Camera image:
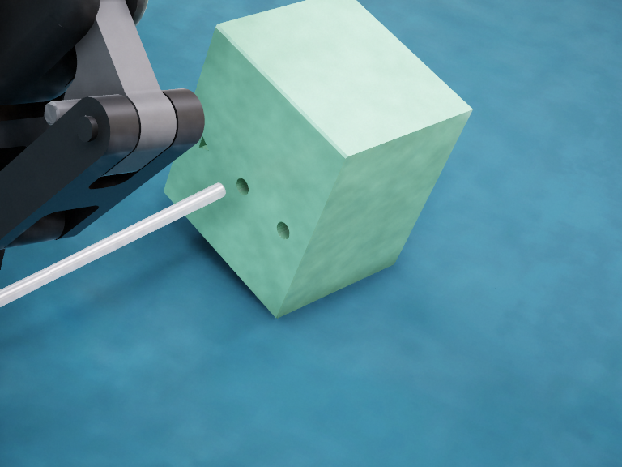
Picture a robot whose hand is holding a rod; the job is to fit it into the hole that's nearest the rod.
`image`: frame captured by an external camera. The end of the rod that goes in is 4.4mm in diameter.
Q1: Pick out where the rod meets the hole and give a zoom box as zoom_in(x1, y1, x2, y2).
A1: zoom_in(140, 150, 290, 300)
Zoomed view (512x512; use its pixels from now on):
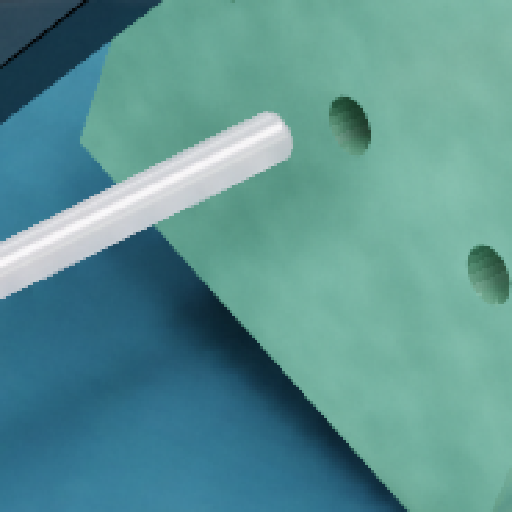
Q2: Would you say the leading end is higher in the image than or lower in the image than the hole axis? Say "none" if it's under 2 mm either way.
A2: none
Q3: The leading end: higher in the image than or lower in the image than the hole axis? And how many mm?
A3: 1.5 mm higher
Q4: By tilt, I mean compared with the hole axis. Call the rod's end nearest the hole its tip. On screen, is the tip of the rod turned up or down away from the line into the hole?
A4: up
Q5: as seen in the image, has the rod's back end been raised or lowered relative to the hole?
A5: it's been lowered.
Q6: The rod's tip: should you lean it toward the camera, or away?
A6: away
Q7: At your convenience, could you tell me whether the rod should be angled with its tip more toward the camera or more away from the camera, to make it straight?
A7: Away
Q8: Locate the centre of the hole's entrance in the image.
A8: [350, 125]
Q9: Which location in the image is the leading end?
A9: [280, 133]
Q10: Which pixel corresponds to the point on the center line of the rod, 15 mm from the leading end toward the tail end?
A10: [138, 202]
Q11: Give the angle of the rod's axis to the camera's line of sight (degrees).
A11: 60
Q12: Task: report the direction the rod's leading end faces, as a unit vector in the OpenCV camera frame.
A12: [0.74, -0.40, 0.54]
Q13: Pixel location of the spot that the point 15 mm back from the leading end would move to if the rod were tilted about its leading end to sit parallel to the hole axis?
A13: [141, 184]
